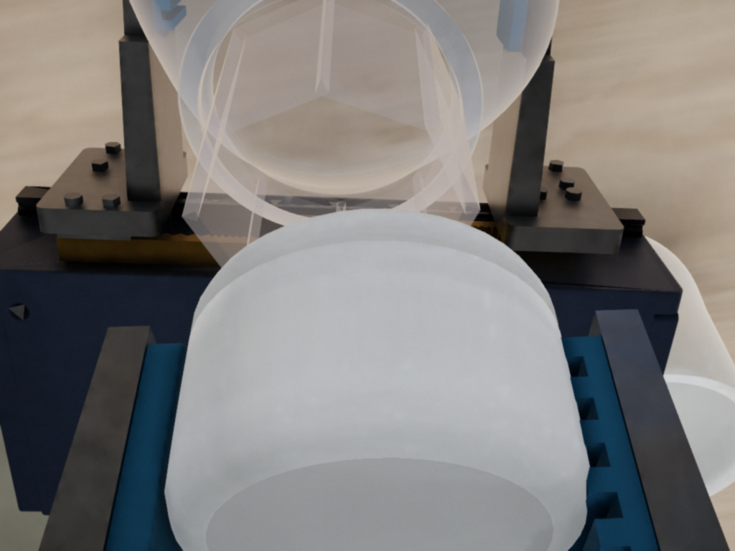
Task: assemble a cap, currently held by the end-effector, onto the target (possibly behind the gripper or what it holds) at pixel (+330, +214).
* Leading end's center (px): [373, 322]
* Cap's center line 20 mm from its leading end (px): [379, 523]
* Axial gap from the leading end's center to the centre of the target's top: 6.3 mm
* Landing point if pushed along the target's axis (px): [373, 276]
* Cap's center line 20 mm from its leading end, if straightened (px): [375, 513]
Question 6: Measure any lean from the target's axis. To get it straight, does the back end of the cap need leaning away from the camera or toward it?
Toward the camera
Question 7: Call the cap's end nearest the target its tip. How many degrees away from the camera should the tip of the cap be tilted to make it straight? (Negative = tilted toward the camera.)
4.5°
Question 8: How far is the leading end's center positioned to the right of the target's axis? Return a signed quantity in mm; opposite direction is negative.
4.3
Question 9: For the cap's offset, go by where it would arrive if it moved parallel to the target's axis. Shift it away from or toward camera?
Toward
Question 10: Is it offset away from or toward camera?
Away
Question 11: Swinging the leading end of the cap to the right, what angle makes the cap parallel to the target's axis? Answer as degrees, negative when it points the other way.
1.0
